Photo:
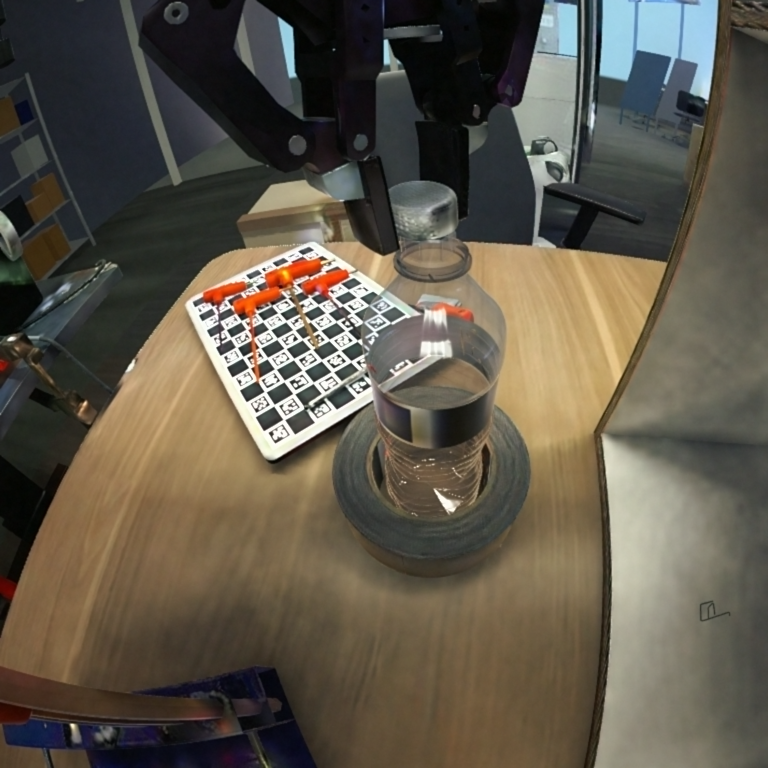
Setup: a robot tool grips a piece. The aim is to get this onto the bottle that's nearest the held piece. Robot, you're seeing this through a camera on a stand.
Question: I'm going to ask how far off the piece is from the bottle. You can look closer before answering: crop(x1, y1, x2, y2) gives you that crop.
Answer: crop(380, 160, 500, 280)
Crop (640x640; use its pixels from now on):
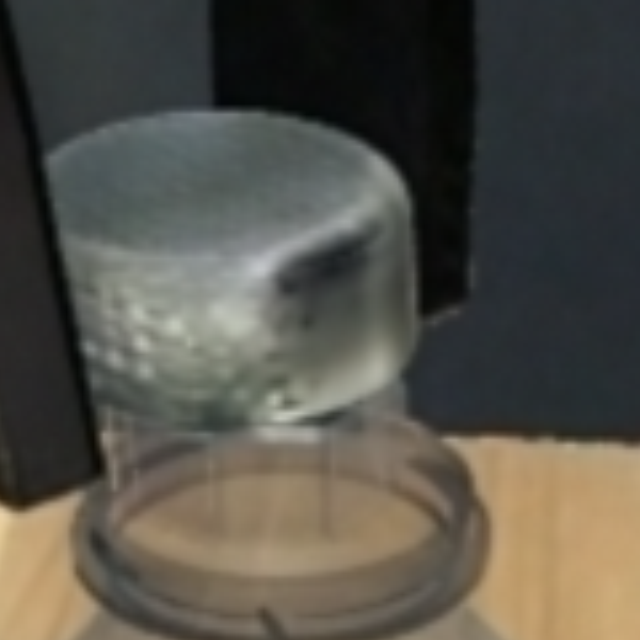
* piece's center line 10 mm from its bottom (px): [218, 199]

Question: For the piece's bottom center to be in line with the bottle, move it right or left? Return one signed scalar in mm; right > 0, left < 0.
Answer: 1
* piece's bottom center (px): [225, 327]

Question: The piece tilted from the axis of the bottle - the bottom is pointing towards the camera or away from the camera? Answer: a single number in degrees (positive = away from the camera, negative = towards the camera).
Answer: 4
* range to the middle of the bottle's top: 14.6 cm
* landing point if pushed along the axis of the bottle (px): [227, 357]
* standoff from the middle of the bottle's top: 2 mm
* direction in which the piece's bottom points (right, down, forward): [0.10, 0.60, 0.79]
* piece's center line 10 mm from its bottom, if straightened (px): [218, 195]
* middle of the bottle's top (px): [249, 375]

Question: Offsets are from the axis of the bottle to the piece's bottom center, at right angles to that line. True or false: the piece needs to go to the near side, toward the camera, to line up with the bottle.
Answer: True

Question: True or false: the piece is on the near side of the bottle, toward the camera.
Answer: False
